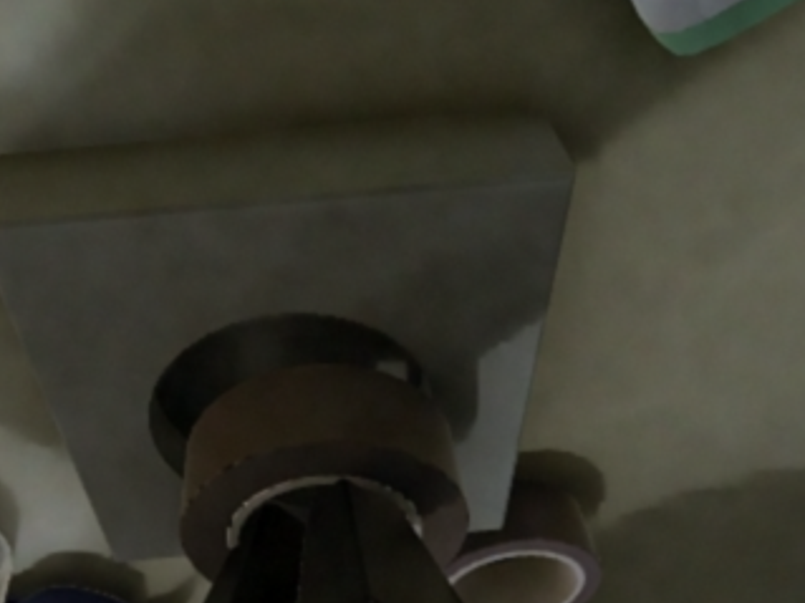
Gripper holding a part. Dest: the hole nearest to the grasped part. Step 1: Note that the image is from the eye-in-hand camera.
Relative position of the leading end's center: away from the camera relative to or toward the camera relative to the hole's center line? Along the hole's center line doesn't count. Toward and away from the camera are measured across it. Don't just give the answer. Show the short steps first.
Leading end at (319, 459), hole at (291, 423)
Gap along the axis ≈ 1.3 mm
Pushed straight in, it lands at (318, 452)
Its miss has a component of 31.3 px away from the camera
Scale that way ≈ 4.35 px/mm
Offset = 31.3 / 4.35 = 7.2 mm
Answer: away
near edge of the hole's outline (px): (280, 313)
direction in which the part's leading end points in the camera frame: [-0.04, -0.72, 0.69]
